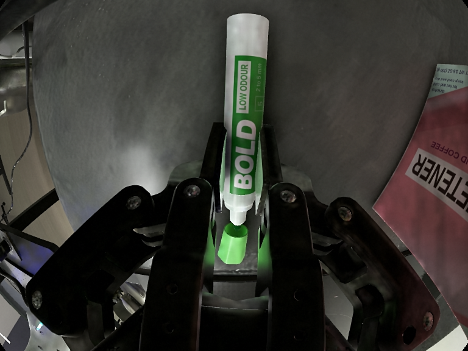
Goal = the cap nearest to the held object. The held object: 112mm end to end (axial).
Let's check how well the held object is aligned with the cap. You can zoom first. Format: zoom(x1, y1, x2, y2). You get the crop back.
zoom(180, 180, 280, 280)
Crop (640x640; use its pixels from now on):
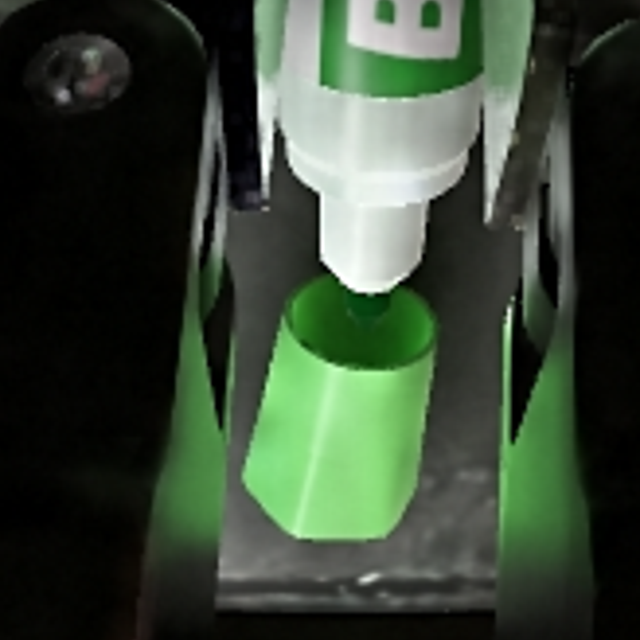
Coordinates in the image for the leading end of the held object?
[366, 325]
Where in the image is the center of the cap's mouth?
[361, 319]
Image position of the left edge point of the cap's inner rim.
[291, 305]
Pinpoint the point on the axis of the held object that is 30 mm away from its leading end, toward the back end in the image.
[383, 43]
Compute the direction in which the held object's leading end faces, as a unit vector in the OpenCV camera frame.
[-0.04, 0.91, 0.42]
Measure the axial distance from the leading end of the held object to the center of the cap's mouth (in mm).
2.1 mm
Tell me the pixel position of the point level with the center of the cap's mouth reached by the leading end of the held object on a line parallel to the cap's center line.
[362, 342]
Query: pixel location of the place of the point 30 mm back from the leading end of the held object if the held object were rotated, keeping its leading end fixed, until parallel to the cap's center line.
[419, 45]
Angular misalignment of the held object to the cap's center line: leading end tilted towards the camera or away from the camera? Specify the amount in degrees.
Away, 1 degree
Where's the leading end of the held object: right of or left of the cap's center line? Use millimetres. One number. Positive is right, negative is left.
0.5
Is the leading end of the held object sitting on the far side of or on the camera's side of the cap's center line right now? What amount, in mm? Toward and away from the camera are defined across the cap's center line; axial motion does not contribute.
Camera's side, 3.4 mm
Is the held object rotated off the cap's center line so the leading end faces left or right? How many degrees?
Right, 6 degrees
